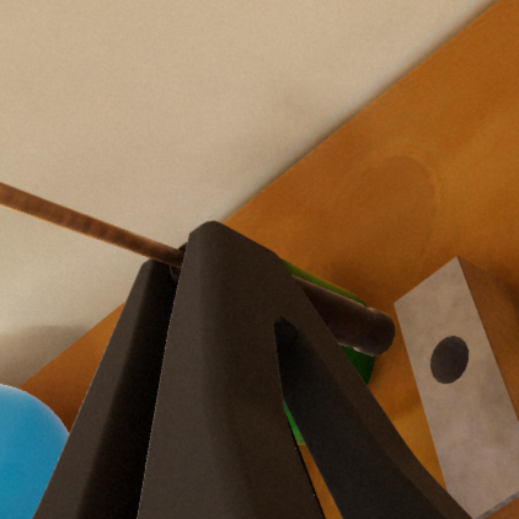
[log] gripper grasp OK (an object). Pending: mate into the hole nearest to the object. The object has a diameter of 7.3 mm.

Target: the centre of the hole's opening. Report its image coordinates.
(449, 359)

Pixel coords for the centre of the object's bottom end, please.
(378, 334)

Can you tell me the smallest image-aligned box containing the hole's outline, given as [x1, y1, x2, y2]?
[430, 335, 468, 384]

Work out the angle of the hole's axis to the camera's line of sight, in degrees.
41

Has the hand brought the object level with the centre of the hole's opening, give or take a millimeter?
no

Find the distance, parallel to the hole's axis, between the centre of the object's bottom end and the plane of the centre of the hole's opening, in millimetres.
19.1 mm

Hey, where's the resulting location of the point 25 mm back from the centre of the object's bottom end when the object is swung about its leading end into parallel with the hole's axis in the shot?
(269, 284)

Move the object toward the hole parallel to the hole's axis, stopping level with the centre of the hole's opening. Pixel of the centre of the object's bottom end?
(446, 365)

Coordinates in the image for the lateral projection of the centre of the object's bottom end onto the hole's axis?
(381, 328)

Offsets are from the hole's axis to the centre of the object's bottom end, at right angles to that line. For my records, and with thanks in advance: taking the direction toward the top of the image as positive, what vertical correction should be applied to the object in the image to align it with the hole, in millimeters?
+1.1 mm

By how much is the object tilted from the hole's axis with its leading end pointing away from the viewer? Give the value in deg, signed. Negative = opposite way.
12

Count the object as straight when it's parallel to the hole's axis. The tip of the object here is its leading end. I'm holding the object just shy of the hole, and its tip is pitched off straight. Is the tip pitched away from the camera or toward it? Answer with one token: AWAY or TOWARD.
AWAY

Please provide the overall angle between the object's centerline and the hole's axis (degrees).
12
